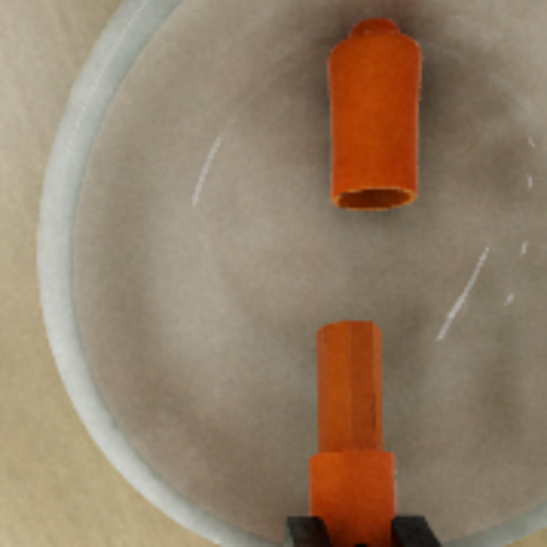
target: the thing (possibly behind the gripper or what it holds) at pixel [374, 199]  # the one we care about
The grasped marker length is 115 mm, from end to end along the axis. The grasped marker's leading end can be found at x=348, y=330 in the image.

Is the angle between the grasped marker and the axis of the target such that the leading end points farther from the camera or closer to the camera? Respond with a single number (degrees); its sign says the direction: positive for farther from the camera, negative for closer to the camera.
+10.9
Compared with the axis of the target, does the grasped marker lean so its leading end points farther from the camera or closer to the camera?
Farther
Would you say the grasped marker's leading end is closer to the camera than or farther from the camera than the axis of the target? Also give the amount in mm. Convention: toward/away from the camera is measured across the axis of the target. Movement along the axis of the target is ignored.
Unclear from this view: somewhere between 5.0 mm closer and 5.0 mm farther. I'd look again from closer, or from another side.
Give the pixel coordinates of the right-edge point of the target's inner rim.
x=411, y=197
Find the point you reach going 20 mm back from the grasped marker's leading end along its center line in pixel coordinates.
x=350, y=423
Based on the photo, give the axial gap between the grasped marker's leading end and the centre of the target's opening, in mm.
25.7
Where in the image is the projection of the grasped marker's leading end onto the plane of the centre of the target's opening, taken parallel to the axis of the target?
x=348, y=203
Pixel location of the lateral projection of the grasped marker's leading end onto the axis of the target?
x=374, y=328
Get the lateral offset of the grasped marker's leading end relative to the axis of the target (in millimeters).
5.8
